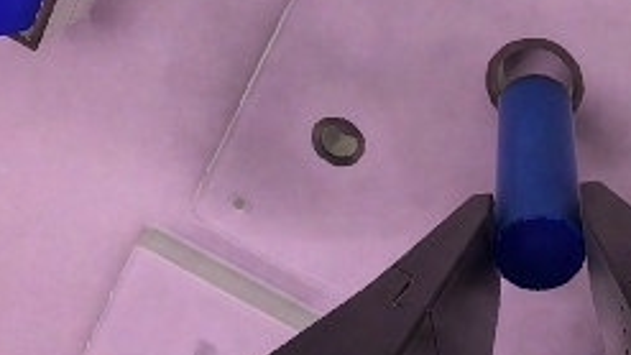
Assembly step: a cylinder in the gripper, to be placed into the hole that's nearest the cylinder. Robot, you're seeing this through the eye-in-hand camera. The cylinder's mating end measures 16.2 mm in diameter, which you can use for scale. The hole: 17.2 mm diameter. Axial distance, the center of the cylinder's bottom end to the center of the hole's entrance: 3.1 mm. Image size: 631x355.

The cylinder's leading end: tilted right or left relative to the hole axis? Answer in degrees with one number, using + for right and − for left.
-11

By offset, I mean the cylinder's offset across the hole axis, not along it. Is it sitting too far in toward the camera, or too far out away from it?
Too far out away from it

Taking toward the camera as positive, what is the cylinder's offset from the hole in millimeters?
-3.5 mm

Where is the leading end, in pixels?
(534, 105)

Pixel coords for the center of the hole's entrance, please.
(534, 83)

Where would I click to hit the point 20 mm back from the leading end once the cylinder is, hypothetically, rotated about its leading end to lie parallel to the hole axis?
(518, 154)

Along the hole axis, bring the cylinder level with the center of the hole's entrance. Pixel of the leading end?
(537, 98)

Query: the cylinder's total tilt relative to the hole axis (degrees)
11
